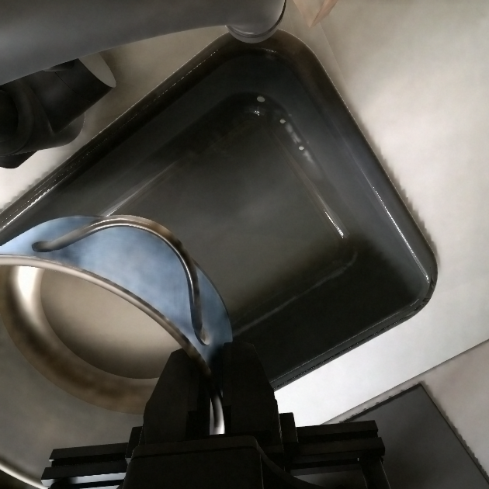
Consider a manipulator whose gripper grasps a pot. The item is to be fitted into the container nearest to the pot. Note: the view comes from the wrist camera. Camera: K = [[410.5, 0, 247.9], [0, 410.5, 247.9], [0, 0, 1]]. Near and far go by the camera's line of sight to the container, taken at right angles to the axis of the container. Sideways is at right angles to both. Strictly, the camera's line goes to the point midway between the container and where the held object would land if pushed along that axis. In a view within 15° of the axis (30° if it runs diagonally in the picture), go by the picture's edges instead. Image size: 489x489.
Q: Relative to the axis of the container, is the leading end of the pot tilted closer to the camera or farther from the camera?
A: closer
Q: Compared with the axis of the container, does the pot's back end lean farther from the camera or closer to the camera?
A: farther
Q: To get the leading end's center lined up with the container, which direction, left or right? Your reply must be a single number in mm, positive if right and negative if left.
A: 21.4
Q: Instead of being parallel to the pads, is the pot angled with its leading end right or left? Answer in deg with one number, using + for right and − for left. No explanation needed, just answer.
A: 10.8
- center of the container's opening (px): [186, 285]
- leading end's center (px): [121, 315]
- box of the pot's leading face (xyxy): [25, 222, 220, 388]
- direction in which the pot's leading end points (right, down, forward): [0.15, -0.46, 0.88]
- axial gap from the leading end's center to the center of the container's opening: 38.1 mm
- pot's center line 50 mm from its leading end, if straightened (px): [75, 383]
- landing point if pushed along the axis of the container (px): [144, 281]
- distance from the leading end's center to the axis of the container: 23.7 mm
